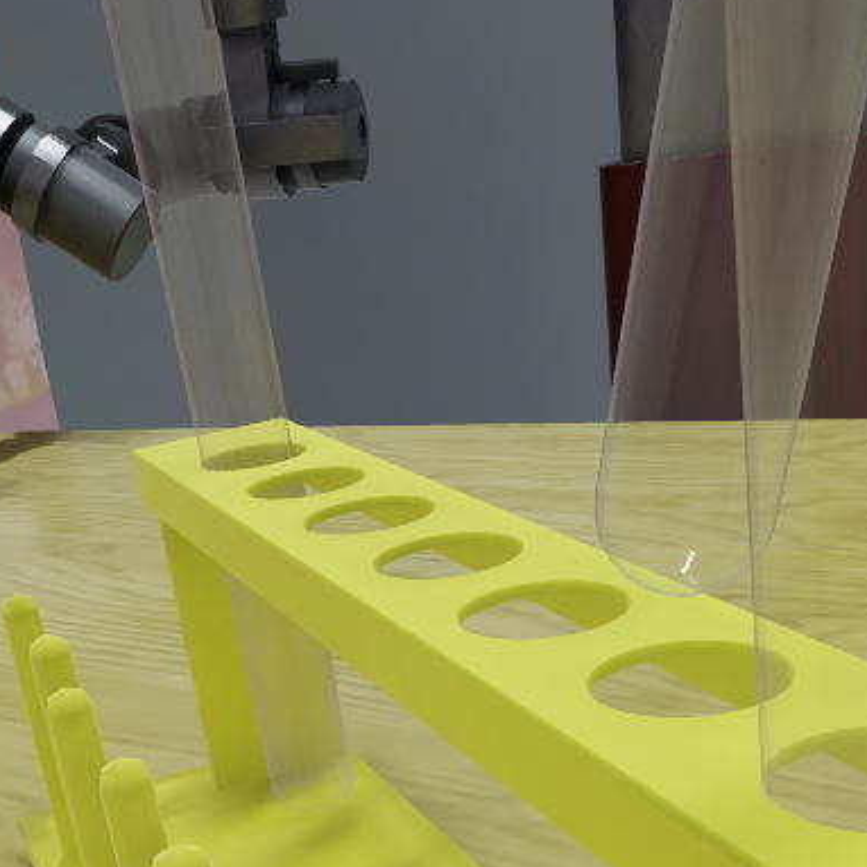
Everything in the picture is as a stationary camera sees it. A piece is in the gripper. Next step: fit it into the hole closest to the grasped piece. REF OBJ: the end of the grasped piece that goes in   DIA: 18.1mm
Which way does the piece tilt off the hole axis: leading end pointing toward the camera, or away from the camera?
Toward
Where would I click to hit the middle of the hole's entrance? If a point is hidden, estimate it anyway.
(688, 676)
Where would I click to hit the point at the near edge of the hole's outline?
(690, 716)
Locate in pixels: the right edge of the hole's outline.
(793, 670)
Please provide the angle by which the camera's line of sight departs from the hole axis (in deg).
68
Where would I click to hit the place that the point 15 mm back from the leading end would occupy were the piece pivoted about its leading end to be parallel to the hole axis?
(663, 449)
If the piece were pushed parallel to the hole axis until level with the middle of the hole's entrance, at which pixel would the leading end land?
(672, 682)
